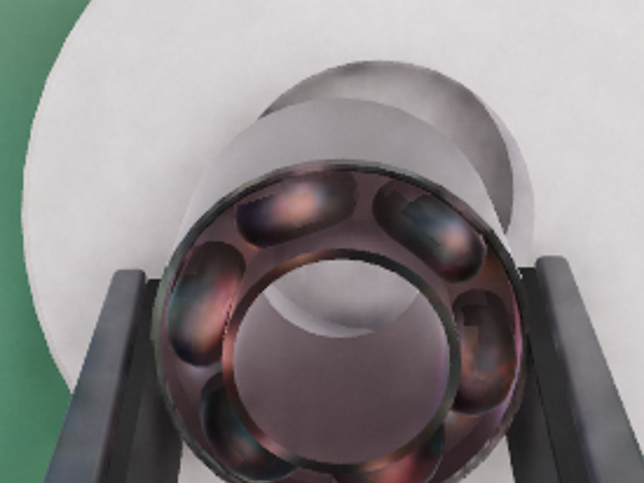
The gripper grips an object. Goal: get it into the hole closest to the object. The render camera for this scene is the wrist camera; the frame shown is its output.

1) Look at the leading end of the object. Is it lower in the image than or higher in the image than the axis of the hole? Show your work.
Leading end at (340, 251), hole at (379, 215)
Gap along the axis ≈ 5.9 mm
Pushed straight in, it lands at (340, 243)
Its miss has a component of 27.8 px down in the image
Scale that way ≈ 6.75 px/mm
Offset = 27.8 / 6.75 = 4.1 mm
Answer: Lower
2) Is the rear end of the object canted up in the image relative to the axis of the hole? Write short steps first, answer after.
Leading end at (340, 251)
30 mm back along its center line: (341, 338)
If it were straight, that would be at (341, 303)
The difference has a component of 35.1 px down in the image
At about 8.35 px/mm, that's 35.1 / 8.35 = 4.2 mm
Its rear end leans asin(4.2 / 30) = 8° that way, so its leading end points up in the image
Answer: No
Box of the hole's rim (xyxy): [225, 61, 533, 368]
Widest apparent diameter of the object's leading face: 316 px
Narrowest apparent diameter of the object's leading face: 300 px
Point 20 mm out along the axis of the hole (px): (384, 242)
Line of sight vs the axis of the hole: 10°
